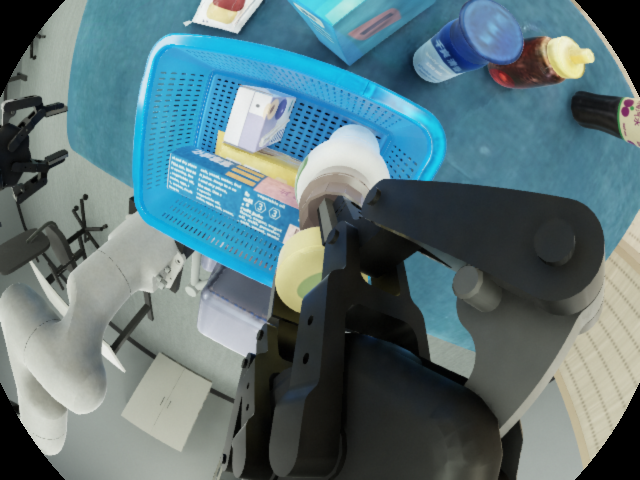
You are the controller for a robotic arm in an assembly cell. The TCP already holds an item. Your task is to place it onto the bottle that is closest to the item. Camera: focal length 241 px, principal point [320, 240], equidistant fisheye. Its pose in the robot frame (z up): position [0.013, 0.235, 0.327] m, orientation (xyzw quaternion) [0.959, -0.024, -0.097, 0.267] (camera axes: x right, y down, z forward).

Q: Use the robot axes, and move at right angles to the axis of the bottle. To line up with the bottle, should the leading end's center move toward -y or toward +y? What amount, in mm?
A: 15.0 mm +y

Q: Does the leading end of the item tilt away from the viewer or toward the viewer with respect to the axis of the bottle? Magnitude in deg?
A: 4 degrees away

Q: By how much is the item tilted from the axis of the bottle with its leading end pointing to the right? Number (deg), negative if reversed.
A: -13

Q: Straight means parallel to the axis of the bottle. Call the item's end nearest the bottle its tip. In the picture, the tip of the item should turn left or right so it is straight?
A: right

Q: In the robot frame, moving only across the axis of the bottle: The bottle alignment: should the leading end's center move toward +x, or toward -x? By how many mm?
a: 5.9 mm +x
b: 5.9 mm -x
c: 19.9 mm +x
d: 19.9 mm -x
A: a

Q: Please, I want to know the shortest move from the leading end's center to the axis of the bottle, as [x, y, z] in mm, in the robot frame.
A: [5.9, 15.0, 0.0]

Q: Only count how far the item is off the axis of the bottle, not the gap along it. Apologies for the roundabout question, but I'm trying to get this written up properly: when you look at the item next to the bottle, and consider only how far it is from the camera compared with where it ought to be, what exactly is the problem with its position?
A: It's too far from the camera

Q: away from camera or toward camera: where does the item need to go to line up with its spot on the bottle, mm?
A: toward camera, 16.1 mm

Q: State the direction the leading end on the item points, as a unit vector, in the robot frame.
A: [-0.23, 0.00, -0.97]

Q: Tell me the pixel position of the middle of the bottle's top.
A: [332, 224]

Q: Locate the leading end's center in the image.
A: [320, 262]

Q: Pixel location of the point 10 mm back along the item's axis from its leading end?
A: [321, 275]

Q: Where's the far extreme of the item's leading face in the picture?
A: [312, 292]

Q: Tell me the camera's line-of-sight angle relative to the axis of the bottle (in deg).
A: 29

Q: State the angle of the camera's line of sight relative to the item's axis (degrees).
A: 36

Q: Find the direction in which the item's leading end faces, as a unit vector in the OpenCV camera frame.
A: [-0.06, -0.50, 0.86]

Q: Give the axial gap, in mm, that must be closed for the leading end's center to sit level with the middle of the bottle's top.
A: 10.7 mm

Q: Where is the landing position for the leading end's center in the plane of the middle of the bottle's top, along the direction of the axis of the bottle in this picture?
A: [323, 250]

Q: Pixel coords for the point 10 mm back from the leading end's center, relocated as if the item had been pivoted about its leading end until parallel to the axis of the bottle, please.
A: [316, 275]
